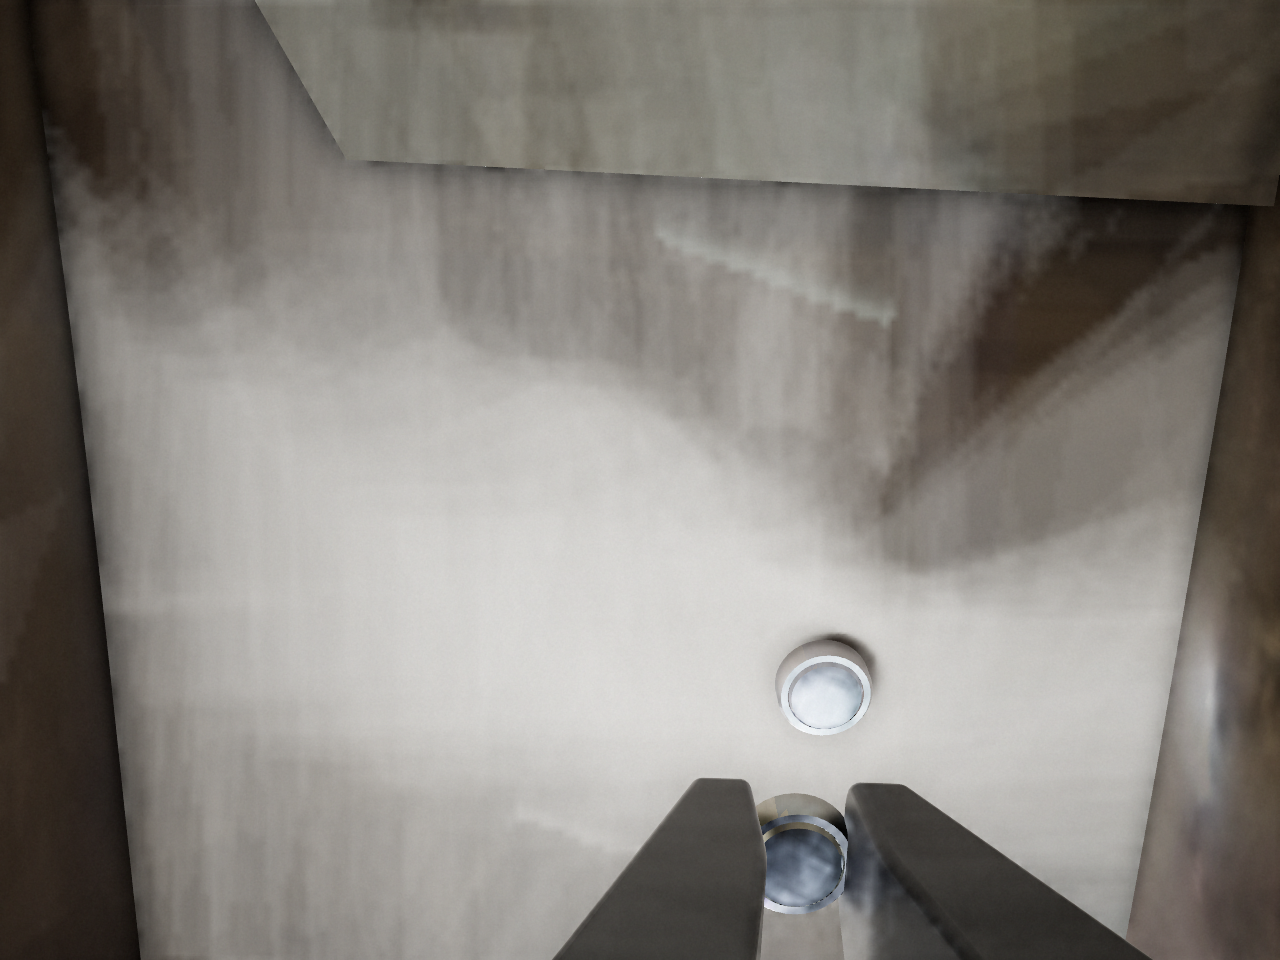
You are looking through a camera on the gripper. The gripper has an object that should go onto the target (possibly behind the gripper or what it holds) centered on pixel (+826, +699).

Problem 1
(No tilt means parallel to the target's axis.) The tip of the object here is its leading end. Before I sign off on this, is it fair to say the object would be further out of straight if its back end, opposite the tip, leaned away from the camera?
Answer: No
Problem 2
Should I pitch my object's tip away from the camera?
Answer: No.
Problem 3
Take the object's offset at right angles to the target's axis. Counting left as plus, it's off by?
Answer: 5.5 mm
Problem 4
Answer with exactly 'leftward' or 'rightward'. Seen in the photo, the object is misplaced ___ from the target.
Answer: leftward
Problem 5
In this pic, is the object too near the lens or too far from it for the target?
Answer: Too near
